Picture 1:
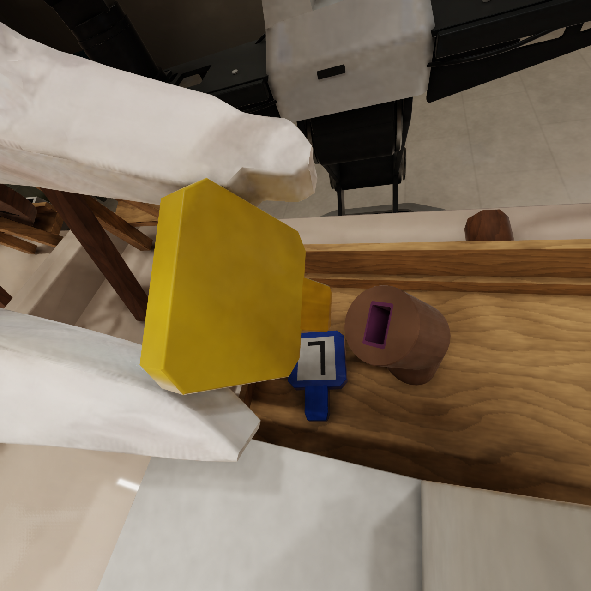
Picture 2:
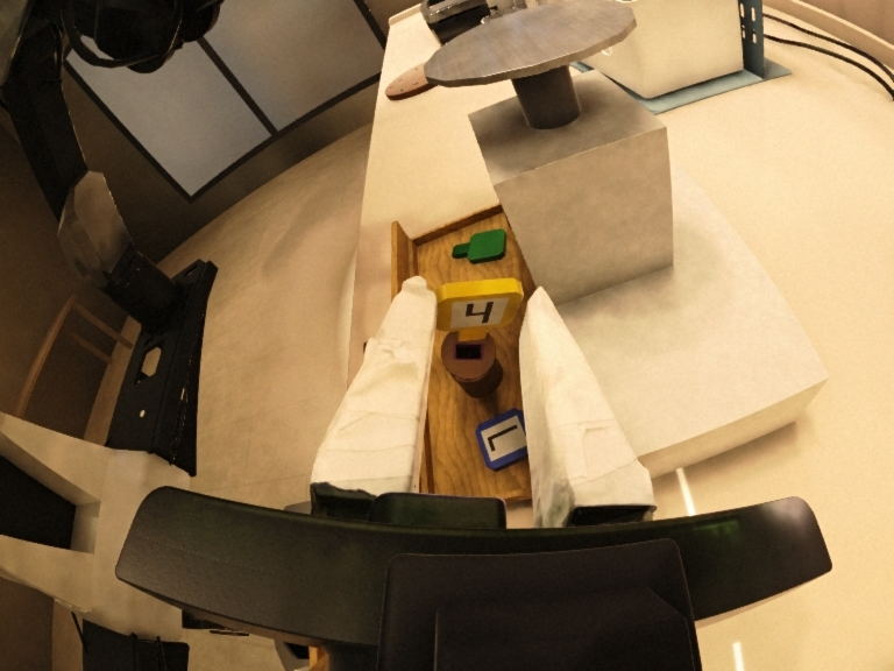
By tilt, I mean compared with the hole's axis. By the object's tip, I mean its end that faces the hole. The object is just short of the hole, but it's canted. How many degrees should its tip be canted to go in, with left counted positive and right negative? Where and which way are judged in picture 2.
-4°
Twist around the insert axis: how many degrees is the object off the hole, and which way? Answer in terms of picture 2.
9°, counterclockwise
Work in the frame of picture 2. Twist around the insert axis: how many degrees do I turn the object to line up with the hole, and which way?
9°, clockwise
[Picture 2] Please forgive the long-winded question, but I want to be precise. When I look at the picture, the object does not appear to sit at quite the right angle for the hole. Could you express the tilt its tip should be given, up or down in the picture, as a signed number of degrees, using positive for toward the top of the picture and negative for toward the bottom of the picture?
+12°
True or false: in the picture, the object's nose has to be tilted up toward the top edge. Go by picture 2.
True
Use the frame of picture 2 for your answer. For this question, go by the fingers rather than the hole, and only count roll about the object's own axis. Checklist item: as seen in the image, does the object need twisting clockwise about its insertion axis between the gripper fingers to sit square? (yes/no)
Yes
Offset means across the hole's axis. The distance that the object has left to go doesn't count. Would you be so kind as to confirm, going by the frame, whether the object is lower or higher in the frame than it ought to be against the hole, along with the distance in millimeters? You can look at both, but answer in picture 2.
Higher, 2.0 mm
